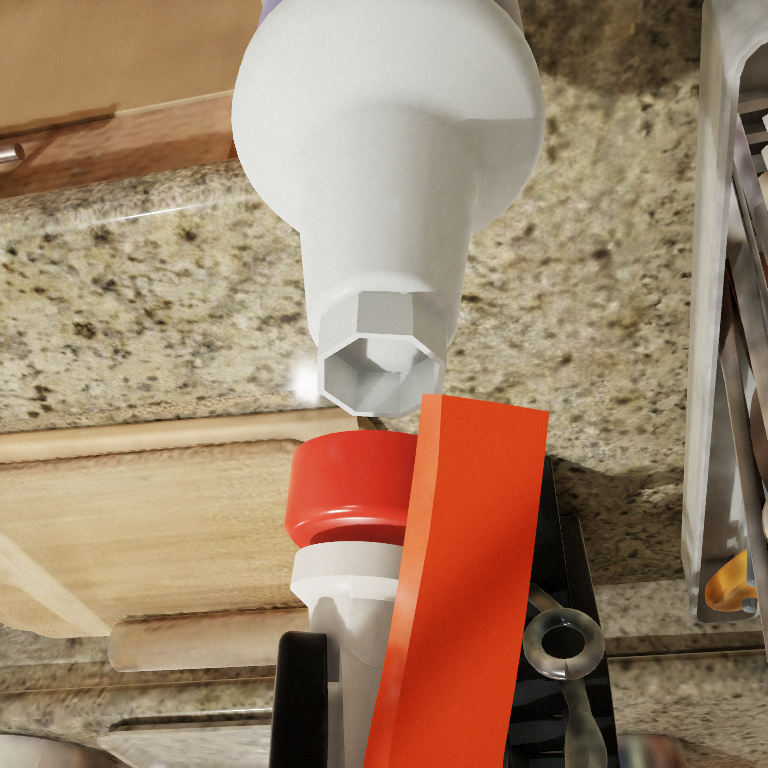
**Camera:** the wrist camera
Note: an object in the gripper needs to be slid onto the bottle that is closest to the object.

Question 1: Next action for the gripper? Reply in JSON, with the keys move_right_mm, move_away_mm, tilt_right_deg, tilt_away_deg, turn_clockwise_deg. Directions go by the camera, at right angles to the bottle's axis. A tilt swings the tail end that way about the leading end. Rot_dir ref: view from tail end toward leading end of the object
{"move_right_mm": -0.3, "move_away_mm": -2.0, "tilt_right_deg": 2, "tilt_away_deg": -12, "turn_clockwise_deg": 0}
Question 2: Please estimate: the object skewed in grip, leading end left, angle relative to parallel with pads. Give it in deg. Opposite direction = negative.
-1
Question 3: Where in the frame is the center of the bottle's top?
(380, 377)
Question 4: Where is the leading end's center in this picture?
(379, 466)
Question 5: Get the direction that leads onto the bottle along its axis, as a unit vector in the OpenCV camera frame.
[0.02, -0.76, 0.65]
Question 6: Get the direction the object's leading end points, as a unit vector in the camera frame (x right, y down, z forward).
[0.05, -0.88, 0.47]
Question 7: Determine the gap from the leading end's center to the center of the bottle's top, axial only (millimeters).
20.3 mm
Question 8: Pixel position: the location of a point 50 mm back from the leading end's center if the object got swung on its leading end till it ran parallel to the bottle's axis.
(371, 749)
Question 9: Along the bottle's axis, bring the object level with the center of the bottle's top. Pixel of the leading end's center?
(382, 384)
